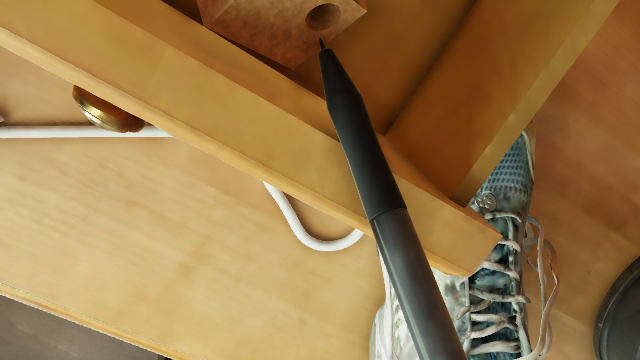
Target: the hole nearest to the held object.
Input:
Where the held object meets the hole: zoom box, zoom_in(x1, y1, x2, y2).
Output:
zoom_in(270, 0, 440, 170)
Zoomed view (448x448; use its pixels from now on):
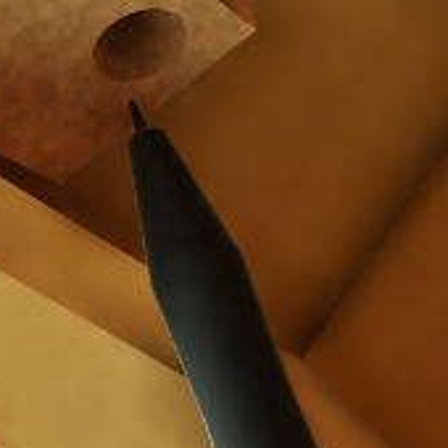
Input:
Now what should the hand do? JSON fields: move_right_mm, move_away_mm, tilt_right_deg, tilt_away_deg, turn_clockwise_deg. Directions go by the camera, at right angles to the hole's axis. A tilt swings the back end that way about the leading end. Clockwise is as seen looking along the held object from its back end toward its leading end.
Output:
{"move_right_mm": 2.8, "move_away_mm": -2.2, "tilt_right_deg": 0, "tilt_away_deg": 0, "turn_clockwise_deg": 0}
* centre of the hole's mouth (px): (140, 45)
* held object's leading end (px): (130, 100)
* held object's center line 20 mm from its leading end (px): (197, 267)
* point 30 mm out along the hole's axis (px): (242, 300)
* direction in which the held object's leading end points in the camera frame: [-0.31, -0.87, 0.38]
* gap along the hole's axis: 4 mm
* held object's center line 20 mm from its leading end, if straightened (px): (196, 267)
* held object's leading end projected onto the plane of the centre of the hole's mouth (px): (119, 70)
